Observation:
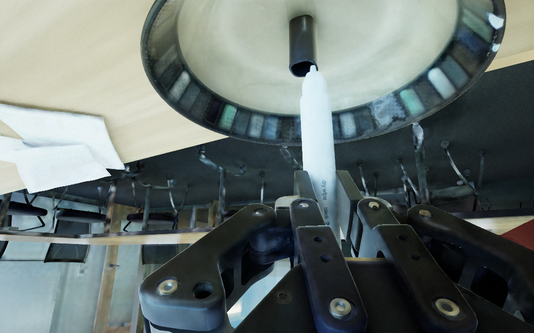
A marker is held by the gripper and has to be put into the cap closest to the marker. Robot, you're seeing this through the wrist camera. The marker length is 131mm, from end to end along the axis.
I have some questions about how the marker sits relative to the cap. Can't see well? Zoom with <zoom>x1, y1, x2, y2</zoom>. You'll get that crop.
<zoom>260, 30, 360, 130</zoom>
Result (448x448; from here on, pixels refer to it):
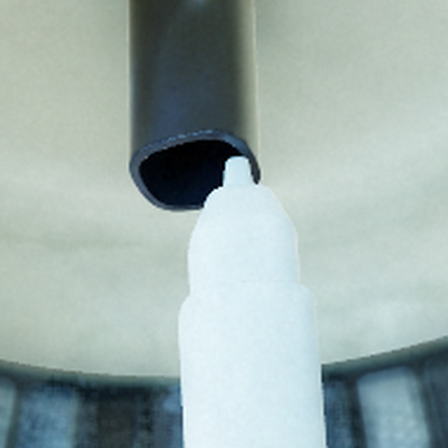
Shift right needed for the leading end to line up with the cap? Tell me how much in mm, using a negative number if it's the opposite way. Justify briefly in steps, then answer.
Leading end at (236, 160), cap at (195, 173)
Gap along the axis ≈ 0.4 mm
Pushed straight in, it lands at (236, 158)
Its miss has a component of 42.0 px right
Scale that way ≈ 7.1 px/mm
Offset = 42.0 / 7.1 = 5.9 mm
So: -5.9
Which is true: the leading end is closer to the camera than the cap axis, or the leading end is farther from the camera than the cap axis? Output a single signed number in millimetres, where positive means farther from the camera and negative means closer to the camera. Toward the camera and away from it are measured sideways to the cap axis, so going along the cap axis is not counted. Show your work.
Leading end at (236, 160), cap at (195, 173)
Gap along the axis ≈ 0.4 mm
Pushed straight in, it lands at (236, 158)
Its miss has a component of 12.2 px closer to the camera
Scale that way ≈ 4.18 px/mm
Offset = 12.2 / 4.18 = 2.9 mm
So: -2.9
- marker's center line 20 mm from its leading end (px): (244, 283)
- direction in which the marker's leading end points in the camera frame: [0.00, -0.95, 0.32]
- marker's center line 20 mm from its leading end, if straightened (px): (242, 285)
